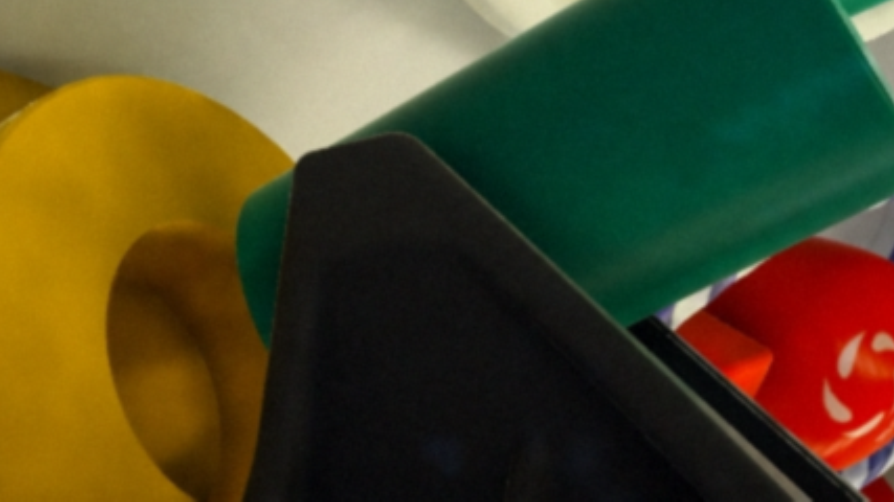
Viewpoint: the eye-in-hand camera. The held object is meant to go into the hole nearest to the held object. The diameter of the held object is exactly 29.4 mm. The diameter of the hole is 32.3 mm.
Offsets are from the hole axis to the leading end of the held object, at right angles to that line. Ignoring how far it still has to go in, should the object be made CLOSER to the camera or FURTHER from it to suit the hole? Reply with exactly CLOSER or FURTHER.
CLOSER
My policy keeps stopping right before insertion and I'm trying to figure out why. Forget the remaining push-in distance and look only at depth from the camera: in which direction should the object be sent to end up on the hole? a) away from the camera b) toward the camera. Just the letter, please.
b
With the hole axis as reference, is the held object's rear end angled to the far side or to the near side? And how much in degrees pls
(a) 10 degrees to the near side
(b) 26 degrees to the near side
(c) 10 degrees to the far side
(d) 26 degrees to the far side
c
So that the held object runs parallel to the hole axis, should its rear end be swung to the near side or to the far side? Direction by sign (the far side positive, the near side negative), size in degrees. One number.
-10
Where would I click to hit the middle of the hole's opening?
(221, 360)
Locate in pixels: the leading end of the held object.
(322, 313)
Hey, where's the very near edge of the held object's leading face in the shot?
(258, 339)
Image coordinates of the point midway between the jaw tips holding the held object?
(435, 193)
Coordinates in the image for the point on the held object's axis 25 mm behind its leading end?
(525, 204)
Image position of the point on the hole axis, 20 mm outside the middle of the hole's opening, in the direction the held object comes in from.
(362, 299)
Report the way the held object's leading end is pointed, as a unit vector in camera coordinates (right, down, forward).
[-0.81, 0.49, 0.32]
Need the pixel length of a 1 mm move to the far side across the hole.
6.1
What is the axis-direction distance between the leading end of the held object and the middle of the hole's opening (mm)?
13.7
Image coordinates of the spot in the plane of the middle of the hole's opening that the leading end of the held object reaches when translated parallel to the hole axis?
(229, 354)
